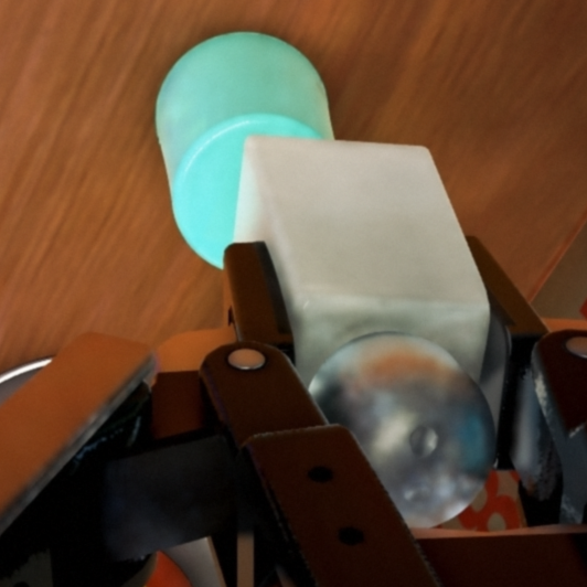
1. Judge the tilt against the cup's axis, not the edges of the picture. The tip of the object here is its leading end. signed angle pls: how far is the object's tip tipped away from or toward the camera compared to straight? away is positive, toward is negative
-4°

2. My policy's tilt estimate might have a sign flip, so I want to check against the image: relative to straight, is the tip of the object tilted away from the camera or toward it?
The tip is tilted toward the camera.

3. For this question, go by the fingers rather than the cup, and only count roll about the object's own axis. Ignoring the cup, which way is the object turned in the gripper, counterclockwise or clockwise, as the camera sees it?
It's turned clockwise in the gripper.

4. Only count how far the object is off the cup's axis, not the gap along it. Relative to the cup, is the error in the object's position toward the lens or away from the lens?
Toward the lens

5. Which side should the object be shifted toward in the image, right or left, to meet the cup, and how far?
Left, 11.5 mm

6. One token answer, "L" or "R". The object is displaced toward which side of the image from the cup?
R

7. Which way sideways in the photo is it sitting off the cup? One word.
right
